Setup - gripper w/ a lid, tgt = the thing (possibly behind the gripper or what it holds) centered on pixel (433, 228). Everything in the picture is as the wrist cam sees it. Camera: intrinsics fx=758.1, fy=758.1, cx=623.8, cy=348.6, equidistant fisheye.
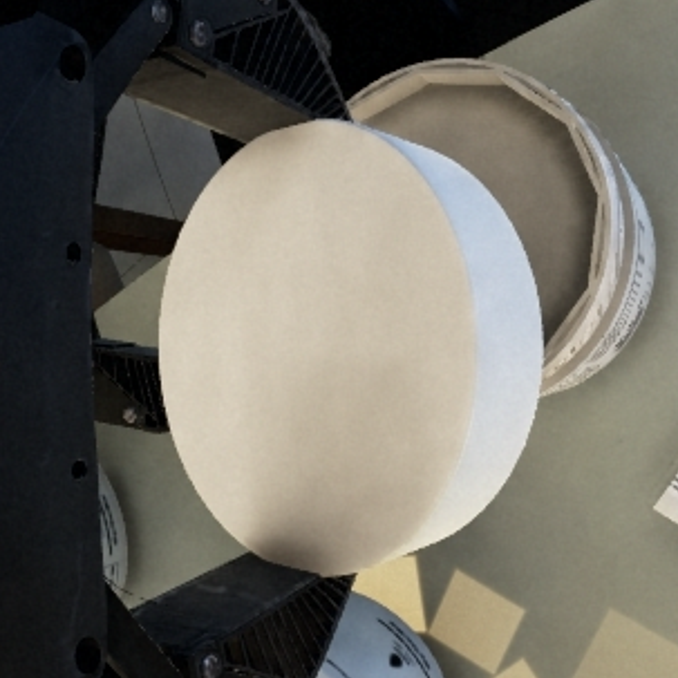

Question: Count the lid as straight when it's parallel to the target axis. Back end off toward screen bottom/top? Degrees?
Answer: Toward screen bottom, 2°

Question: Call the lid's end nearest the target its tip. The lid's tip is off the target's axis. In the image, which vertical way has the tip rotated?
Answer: Up

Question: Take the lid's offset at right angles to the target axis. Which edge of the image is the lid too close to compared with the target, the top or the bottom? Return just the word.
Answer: bottom

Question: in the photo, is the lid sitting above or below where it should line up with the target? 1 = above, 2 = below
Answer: 2

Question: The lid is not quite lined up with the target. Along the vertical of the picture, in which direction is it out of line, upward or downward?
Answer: Downward

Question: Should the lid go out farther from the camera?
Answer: No

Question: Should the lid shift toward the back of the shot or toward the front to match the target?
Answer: Toward the front

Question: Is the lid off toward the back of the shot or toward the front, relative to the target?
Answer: Toward the back

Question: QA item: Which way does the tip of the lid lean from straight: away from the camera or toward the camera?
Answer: The tip leans 13° toward the camera.

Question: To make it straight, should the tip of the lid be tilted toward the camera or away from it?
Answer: The tip should be tilted 13° away from the camera.
